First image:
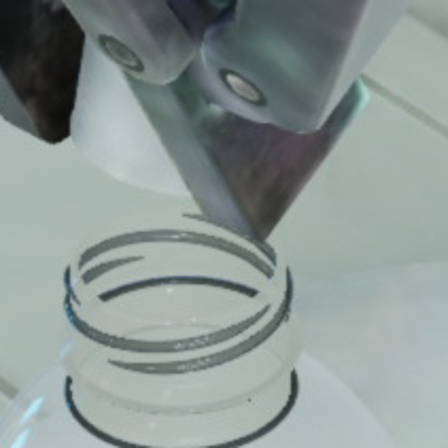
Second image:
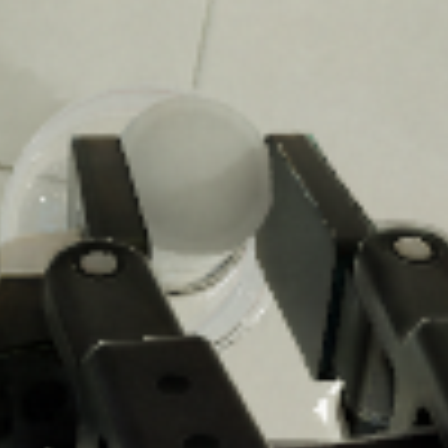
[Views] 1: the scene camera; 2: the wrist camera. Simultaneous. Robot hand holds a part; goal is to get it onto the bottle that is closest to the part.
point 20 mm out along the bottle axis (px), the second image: [197, 217]
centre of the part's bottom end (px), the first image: [185, 143]

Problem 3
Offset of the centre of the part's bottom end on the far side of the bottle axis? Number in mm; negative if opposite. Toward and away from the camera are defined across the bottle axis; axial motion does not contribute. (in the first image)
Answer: +4.3

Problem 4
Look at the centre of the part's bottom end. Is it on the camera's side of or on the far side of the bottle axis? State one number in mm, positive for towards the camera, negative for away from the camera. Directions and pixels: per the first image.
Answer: -4.3
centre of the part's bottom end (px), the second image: [178, 192]
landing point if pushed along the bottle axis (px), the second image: [168, 196]
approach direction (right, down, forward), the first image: [0.04, 0.84, 0.54]
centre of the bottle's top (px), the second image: [179, 220]
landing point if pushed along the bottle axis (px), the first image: [188, 239]

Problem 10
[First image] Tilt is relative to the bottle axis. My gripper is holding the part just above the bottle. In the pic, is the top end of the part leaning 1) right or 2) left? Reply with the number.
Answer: 1

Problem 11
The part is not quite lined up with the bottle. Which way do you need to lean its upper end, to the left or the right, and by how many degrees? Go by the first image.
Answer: To the left, 9.0°
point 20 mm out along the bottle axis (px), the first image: [172, 107]
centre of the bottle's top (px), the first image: [177, 261]
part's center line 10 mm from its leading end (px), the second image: [191, 178]

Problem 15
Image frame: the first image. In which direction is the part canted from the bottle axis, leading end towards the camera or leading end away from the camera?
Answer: towards

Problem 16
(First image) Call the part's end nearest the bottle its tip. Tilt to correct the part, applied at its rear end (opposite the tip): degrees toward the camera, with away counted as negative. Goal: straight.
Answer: 4.7°

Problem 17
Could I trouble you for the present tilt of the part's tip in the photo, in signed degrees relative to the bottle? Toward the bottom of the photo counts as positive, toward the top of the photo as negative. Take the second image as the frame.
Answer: +9.5°

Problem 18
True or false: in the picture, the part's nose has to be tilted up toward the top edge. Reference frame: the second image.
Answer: True
